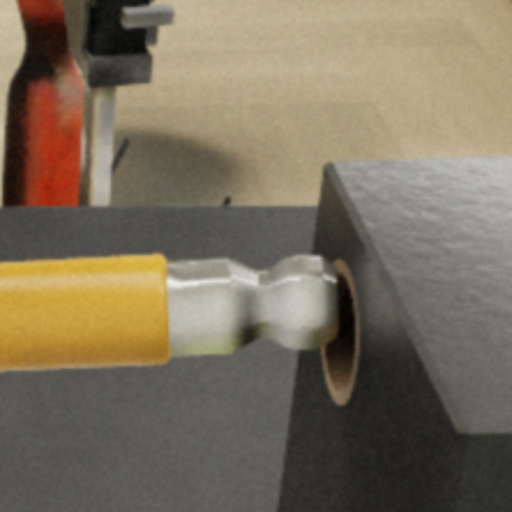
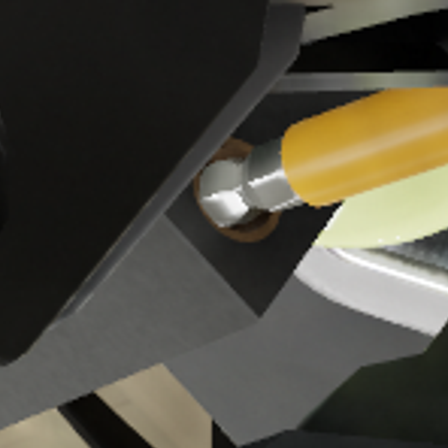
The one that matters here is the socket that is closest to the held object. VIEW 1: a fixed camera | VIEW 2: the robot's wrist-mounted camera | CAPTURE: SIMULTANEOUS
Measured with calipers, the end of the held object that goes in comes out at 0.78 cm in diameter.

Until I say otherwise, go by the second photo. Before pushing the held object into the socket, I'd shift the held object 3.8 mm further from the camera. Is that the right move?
No. Swing the held object's back end 5.9° toward the top of the picture and 8.9° nearer to the camera, pivoting on its leading end. Then make that move, and guide it straight in.
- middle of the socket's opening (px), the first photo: [339, 332]
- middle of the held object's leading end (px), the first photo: [337, 300]
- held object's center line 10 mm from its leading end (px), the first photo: [189, 308]
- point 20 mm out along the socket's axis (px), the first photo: [55, 340]
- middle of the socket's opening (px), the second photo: [237, 189]
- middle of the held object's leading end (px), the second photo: [215, 198]
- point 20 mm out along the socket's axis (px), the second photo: [372, 119]
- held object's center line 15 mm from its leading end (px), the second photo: [337, 154]
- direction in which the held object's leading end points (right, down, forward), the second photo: [-0.74, 0.28, 0.61]
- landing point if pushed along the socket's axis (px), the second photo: [209, 200]
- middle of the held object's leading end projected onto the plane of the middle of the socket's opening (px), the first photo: [350, 300]
